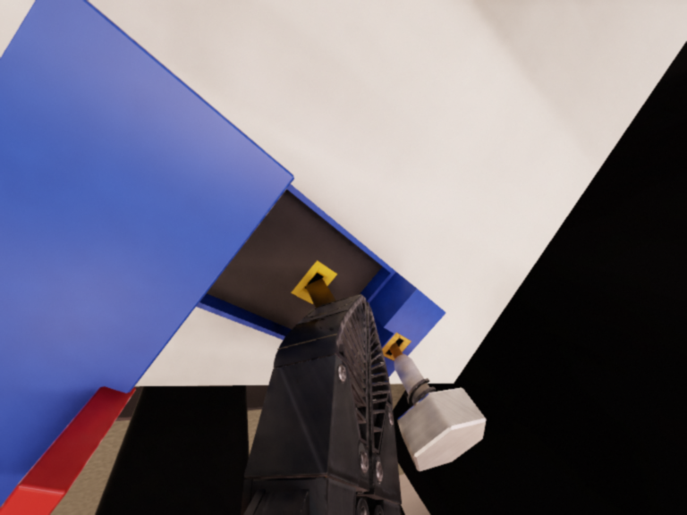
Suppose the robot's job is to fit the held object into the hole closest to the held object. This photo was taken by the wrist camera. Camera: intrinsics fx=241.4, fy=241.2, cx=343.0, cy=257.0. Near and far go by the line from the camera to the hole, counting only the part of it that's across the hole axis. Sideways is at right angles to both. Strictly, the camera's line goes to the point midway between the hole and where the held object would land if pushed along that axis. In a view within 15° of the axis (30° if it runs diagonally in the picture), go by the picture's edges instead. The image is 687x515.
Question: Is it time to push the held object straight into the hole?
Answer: No. Twist the held object 31° counterclockwise, as seen from its rear end. Then slide it straight in.
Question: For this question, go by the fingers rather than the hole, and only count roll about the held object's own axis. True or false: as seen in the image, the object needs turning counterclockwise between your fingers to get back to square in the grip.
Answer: True
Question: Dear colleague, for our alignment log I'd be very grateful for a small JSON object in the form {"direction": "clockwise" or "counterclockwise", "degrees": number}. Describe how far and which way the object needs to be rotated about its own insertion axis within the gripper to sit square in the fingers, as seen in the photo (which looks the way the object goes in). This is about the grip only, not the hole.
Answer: {"direction": "counterclockwise", "degrees": 14}
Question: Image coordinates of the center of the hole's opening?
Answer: (314, 283)
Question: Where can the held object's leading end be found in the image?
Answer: (314, 284)
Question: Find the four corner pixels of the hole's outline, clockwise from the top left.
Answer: (317, 271), (326, 277), (312, 294), (302, 289)
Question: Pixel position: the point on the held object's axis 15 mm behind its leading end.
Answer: (322, 297)
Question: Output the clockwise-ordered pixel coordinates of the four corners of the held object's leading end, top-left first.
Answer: (305, 286), (322, 278), (324, 283), (307, 291)
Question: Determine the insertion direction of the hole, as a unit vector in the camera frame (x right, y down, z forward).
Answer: [-0.37, -0.40, 0.84]
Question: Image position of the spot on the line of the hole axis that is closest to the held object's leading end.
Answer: (315, 283)
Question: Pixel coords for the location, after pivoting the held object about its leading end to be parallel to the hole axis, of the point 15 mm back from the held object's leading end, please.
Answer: (322, 297)
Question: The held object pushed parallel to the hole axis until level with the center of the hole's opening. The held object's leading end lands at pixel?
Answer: (314, 284)
